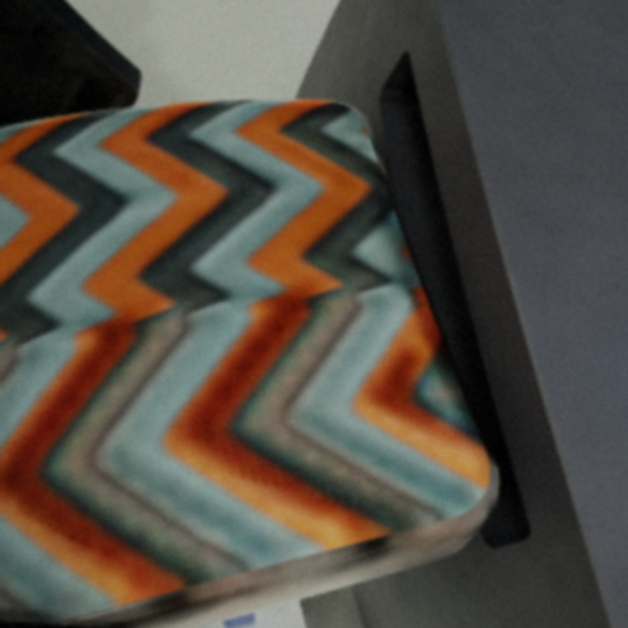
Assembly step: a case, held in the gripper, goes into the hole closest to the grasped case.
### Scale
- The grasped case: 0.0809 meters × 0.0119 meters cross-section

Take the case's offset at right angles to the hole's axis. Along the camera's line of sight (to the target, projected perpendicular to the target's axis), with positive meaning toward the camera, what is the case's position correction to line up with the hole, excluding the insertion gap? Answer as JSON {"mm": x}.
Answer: {"mm": 3}

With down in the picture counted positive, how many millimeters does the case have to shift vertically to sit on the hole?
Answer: -1 mm

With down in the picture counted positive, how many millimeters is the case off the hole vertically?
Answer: 1 mm

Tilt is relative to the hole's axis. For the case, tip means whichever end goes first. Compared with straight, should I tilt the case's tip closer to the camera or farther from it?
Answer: Farther from the camera.

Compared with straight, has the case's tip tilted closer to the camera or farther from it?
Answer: Closer to the camera.

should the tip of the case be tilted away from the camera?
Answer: yes

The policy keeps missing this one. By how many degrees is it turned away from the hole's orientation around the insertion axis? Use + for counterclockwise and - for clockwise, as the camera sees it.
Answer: 14.2°

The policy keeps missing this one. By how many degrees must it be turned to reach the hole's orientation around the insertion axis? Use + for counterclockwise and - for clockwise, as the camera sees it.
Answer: -14.2°
